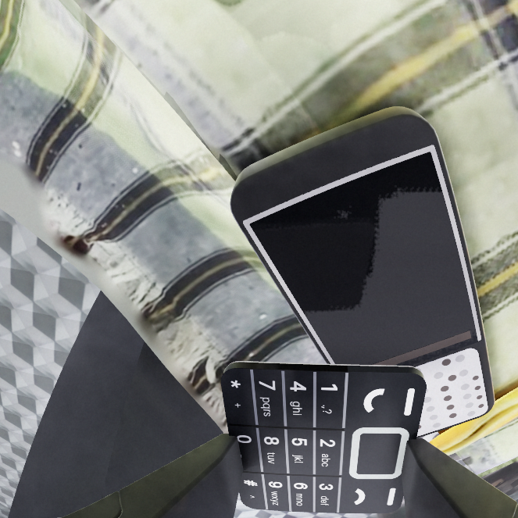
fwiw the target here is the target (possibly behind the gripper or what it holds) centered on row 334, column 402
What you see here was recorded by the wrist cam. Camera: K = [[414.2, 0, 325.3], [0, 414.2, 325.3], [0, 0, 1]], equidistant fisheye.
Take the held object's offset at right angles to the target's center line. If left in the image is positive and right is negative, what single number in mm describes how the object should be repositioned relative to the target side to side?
-25.5 mm
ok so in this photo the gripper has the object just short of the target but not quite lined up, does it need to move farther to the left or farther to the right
farther to the right
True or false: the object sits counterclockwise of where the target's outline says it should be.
False.
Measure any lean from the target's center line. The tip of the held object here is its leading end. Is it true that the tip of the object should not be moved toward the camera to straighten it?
No
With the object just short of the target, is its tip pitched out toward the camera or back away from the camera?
Back away from the camera
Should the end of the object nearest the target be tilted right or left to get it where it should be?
left
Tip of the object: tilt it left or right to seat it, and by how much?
Left by 3°
